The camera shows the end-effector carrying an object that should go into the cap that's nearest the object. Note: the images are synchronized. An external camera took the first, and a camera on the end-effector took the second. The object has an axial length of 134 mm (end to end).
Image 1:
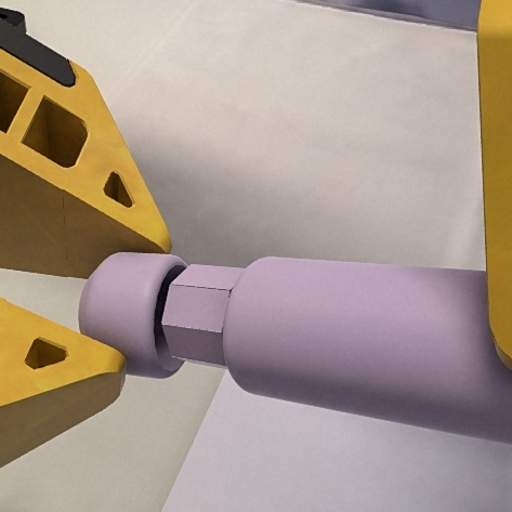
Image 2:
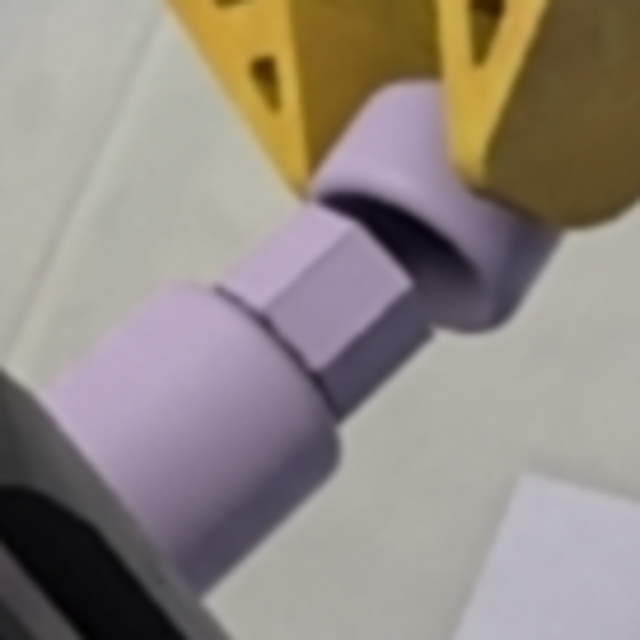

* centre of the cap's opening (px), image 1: (176, 317)
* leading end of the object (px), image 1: (192, 314)
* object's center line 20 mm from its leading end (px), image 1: (301, 328)
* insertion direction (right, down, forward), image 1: [-0.87, -0.08, 0.48]
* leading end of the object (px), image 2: (364, 277)
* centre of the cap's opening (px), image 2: (404, 262)
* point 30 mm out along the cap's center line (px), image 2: (217, 536)
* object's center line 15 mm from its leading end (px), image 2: (241, 390)
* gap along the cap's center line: 4 mm
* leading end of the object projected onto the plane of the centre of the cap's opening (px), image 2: (386, 246)
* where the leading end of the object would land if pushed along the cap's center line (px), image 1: (171, 312)
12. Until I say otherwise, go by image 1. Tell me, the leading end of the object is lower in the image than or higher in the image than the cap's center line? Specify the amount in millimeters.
1 mm higher
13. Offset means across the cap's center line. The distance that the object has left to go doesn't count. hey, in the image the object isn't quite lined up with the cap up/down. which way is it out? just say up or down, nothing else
up
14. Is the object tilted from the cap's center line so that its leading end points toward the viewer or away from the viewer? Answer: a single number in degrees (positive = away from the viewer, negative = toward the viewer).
+13
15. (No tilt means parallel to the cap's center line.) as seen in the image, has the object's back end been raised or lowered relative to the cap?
it's been lowered.
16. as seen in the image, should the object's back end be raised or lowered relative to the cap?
it should be raised.
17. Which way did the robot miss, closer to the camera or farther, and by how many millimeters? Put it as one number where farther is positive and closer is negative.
-2 mm
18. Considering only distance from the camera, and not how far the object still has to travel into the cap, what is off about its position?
It is too close to the camera
